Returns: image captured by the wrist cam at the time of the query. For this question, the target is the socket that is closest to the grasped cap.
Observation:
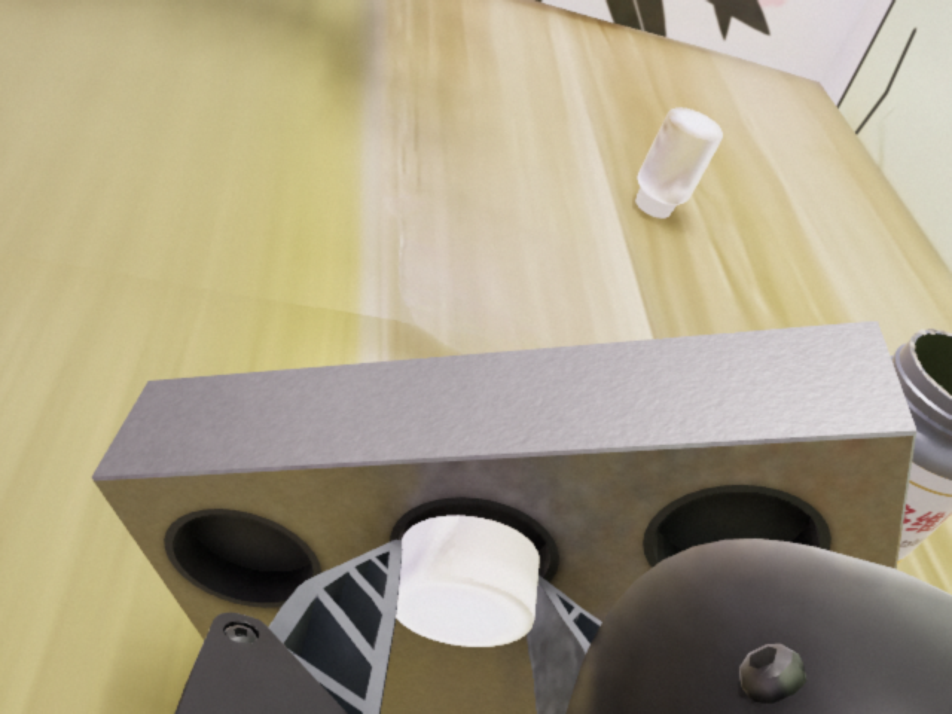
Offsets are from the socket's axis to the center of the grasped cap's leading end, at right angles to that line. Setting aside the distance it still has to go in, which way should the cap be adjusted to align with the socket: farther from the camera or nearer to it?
Farther
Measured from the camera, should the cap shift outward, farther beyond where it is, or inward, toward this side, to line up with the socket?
Outward
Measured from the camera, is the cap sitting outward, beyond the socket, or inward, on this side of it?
Inward
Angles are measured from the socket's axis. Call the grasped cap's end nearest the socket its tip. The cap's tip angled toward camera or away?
toward
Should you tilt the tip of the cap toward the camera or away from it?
away
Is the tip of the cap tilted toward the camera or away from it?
toward
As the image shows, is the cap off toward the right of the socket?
No
